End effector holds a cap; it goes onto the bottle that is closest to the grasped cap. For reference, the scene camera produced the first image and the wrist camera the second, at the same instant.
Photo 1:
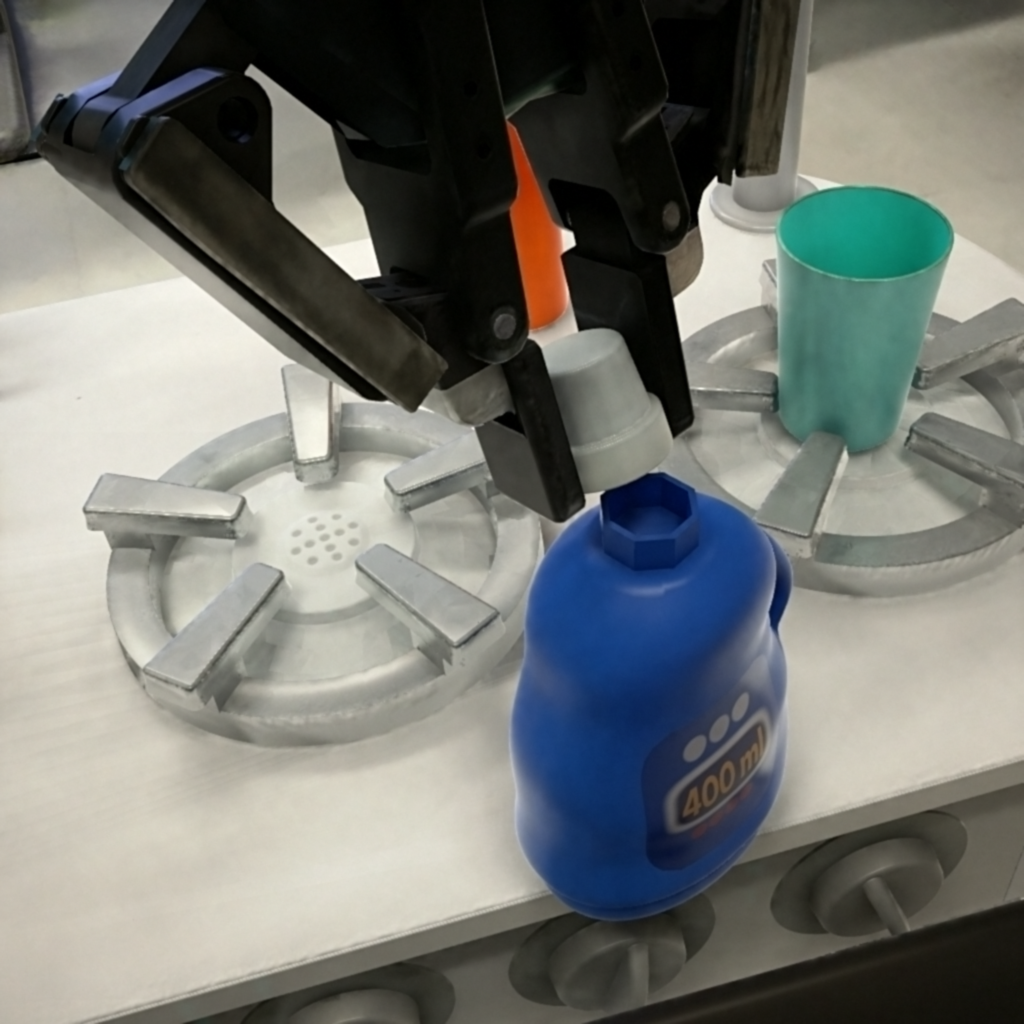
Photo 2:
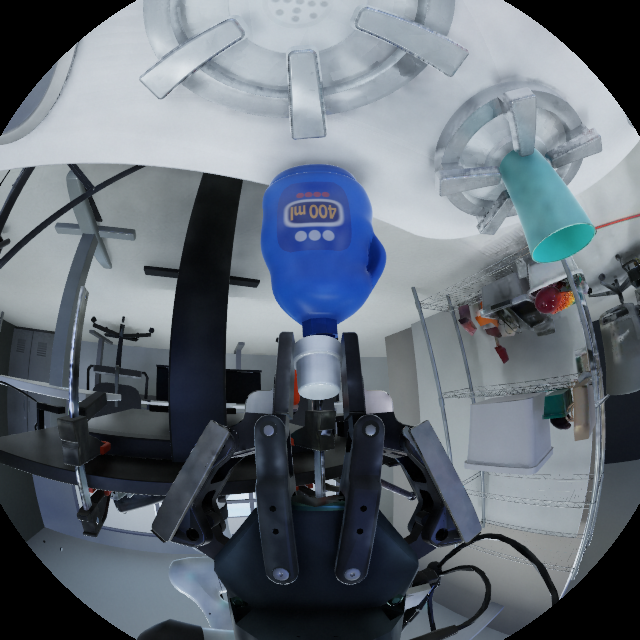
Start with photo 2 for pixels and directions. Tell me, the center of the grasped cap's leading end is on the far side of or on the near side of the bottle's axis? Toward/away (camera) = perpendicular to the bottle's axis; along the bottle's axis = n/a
Near side
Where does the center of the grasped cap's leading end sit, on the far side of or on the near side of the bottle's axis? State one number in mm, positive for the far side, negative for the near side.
-8.3
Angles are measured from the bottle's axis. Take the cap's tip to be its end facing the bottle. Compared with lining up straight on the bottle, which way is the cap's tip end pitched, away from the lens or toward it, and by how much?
Away from the lens, 23°
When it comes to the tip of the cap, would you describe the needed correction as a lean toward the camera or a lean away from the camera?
Toward
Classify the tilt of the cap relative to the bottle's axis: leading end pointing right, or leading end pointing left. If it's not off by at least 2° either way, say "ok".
ok
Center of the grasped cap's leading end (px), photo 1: [610, 461]
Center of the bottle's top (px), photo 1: [649, 505]
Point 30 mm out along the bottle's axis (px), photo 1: [649, 384]
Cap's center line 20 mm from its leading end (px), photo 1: [578, 367]
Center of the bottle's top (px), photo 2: [320, 337]
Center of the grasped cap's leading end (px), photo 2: [317, 349]
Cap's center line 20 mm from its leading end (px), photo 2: [319, 385]
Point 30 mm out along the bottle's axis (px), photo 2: [323, 393]
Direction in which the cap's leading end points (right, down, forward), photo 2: [-0.05, -0.76, 0.64]
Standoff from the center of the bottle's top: 7.8 mm
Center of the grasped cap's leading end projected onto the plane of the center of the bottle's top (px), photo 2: [316, 334]
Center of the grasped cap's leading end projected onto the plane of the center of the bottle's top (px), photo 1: [611, 490]
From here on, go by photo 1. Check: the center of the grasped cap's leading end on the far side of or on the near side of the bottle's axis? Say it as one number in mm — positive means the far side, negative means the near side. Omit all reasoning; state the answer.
4.4
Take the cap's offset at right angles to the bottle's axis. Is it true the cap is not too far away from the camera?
No
